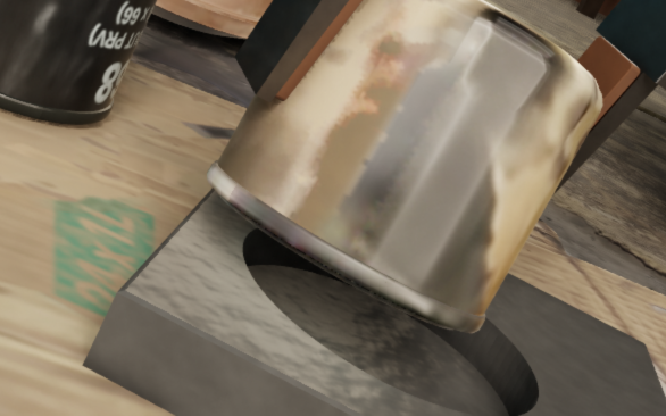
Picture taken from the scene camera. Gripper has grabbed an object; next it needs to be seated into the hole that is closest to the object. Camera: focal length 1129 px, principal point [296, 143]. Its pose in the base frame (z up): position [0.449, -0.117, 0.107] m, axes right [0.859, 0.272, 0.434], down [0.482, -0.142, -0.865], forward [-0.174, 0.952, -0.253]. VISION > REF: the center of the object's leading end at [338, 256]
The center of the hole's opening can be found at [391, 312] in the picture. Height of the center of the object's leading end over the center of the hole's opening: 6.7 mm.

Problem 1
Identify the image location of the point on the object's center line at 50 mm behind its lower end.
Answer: [451, 56]
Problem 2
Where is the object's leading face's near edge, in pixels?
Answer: [323, 272]
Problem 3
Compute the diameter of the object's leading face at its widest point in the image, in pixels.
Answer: 311 px
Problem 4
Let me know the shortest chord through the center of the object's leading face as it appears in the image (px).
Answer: 37 px
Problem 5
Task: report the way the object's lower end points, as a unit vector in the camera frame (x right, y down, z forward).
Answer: [-0.49, 0.87, 0.05]
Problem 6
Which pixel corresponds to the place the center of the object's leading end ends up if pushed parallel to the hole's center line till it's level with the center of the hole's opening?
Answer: [324, 282]
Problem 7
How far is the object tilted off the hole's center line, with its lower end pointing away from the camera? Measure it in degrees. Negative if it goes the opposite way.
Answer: -12
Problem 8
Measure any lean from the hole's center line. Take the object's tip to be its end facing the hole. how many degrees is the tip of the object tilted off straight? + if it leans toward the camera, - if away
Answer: +12°
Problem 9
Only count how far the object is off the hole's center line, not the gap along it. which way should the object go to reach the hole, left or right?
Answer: right
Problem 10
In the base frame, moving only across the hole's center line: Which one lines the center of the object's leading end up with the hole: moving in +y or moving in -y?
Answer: +y
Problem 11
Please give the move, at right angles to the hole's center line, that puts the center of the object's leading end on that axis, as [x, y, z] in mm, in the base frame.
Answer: [15.7, 5.2, 0.0]
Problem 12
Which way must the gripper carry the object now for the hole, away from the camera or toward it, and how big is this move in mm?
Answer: Away from the camera, 4.1 mm.
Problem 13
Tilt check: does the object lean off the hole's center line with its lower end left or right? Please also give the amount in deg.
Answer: Left, 1 deg
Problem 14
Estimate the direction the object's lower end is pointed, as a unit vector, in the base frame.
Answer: [-0.01, -0.21, -0.98]
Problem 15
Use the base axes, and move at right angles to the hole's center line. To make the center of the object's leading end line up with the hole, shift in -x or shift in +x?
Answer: +x
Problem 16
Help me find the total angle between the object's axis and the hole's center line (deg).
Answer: 12 deg
